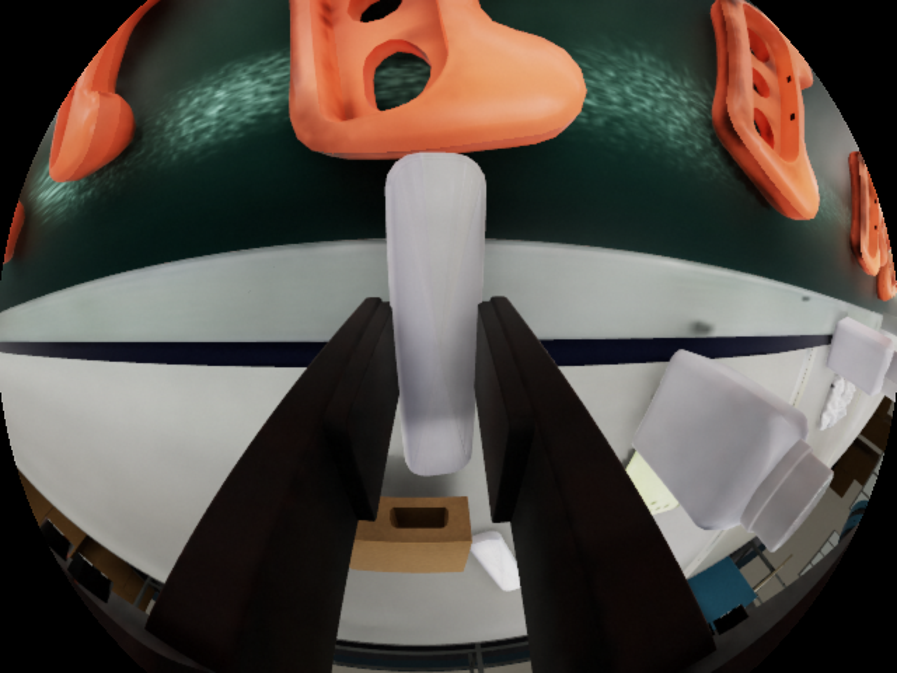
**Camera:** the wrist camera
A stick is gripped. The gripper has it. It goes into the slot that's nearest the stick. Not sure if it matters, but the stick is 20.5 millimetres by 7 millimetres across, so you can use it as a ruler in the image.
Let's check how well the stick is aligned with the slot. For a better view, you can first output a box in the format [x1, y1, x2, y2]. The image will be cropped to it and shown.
[290, 280, 620, 610]
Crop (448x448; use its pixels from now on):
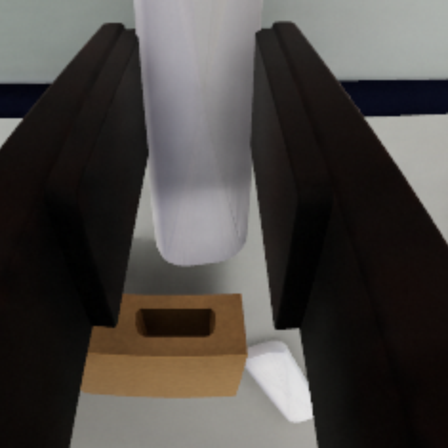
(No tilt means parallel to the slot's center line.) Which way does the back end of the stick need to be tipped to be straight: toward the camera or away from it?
The back end needs to be tipped toward the camera.
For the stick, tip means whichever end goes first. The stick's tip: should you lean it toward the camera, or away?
away
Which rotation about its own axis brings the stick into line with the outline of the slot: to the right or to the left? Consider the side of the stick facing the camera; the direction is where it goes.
Left
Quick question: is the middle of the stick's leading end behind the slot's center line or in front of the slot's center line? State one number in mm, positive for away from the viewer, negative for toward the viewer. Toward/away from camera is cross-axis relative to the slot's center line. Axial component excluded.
4.2
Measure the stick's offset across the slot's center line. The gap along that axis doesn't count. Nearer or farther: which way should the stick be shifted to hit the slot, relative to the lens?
Nearer
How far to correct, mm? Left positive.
7.8 mm
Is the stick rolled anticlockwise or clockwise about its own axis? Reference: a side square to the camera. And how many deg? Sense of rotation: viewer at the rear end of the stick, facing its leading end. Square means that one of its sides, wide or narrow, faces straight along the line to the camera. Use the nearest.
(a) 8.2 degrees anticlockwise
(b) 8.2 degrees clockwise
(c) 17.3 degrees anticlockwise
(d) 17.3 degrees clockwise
a
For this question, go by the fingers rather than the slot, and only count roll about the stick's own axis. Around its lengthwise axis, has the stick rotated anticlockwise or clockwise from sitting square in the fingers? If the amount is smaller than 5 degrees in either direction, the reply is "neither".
Anticlockwise
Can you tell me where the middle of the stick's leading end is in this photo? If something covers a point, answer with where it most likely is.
(202, 257)
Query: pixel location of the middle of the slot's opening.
(175, 322)
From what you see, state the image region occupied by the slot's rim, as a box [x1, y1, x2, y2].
[135, 308, 215, 337]
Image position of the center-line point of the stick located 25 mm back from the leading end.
(200, 176)
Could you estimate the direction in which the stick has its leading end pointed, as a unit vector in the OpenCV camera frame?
[-0.01, 0.90, 0.44]
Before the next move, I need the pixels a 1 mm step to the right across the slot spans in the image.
3.5
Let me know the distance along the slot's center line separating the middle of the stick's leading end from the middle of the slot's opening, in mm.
29.3
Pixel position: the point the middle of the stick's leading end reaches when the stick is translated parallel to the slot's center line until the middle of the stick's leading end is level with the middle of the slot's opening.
(202, 308)
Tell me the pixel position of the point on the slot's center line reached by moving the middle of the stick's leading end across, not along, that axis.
(169, 273)
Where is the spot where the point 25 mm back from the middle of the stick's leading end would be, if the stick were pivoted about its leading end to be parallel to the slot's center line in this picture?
(202, 188)
